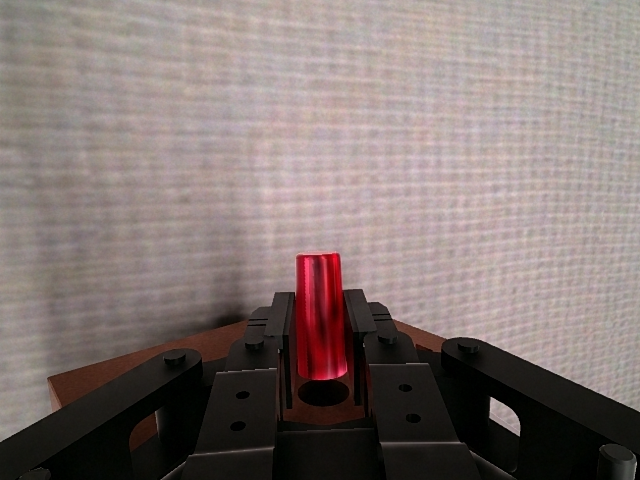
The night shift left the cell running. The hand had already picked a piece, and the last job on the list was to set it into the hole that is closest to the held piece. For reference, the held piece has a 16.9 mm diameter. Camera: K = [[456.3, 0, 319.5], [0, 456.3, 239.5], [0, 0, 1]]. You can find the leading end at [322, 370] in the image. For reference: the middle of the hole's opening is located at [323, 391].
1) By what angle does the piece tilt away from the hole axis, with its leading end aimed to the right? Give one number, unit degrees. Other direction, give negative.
+1
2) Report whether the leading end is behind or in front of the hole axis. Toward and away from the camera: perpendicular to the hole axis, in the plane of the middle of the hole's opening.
Behind
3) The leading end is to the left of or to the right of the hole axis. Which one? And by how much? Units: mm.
0.2 mm left
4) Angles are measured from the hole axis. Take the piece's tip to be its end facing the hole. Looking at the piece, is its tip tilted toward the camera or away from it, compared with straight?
toward
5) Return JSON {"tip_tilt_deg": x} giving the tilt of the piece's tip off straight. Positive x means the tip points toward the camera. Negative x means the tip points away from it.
{"tip_tilt_deg": 7}
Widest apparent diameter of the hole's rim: 52 px
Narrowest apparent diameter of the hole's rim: 28 px
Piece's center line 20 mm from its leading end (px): [320, 314]
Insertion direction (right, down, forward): [0.02, 0.98, 0.21]
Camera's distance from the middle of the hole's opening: 16.6 cm
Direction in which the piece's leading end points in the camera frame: [0.04, 1.00, 0.08]
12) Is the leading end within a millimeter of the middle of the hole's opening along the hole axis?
No
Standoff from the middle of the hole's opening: 6.8 mm
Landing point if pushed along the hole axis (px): [322, 388]
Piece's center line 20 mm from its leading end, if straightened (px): [321, 316]
